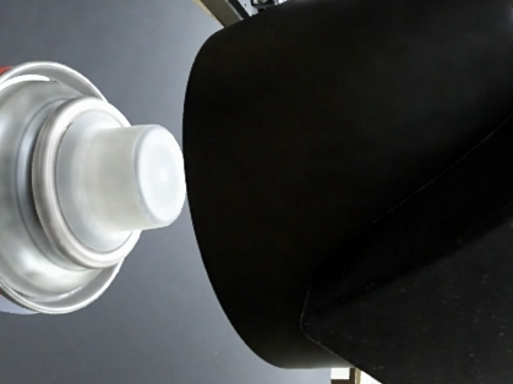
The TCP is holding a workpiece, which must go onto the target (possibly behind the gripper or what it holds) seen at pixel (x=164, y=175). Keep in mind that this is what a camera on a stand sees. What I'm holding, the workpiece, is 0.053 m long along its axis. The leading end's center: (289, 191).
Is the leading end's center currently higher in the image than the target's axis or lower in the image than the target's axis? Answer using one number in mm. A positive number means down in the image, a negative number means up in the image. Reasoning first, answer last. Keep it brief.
Leading end at (289, 191), target at (164, 175)
Gap along the axis ≈ 21.3 mm
Pushed straight on, it lands at (167, 201)
Its miss has a component of 26.7 px down in the image
Scale that way ≈ 5.9 px/mm
Offset = 26.7 / 5.9 = 4.5 mm
Final answer: 4.5
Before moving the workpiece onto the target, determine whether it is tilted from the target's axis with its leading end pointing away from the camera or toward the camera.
Away
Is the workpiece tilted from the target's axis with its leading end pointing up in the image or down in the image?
Down
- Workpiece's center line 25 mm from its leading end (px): (451, 153)
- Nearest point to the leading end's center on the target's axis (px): (286, 161)
